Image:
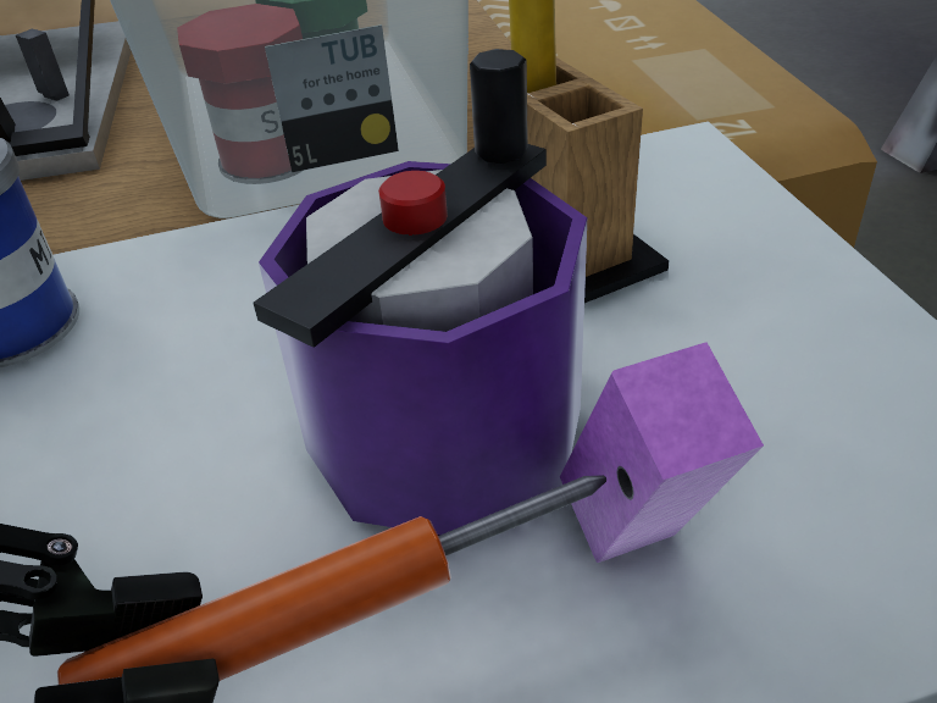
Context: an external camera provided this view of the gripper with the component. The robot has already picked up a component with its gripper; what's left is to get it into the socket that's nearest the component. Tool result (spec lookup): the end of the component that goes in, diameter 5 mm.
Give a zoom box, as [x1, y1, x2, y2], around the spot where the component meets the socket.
[490, 410, 640, 560]
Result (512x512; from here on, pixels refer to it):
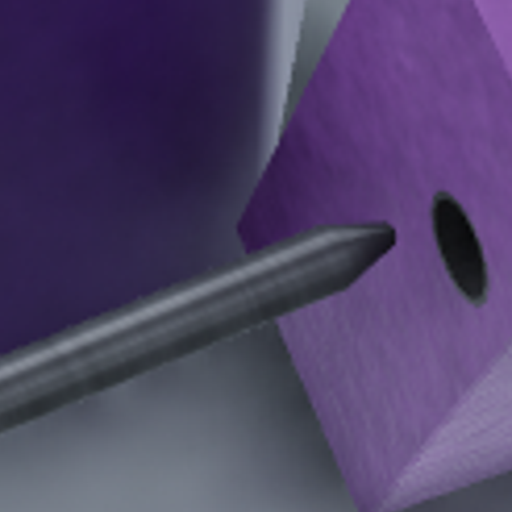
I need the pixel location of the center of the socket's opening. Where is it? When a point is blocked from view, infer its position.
(459, 248)
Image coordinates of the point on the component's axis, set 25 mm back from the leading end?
(83, 360)
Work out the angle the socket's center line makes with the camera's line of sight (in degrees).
69°
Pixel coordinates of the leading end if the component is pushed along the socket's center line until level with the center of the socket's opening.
(424, 221)
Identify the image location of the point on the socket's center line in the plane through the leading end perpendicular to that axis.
(427, 259)
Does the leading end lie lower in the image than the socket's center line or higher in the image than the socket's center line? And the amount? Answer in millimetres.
Higher, 2.6 mm
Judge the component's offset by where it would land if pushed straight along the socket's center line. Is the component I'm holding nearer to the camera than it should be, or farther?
It's farther than it should be.
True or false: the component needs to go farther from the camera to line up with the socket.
False
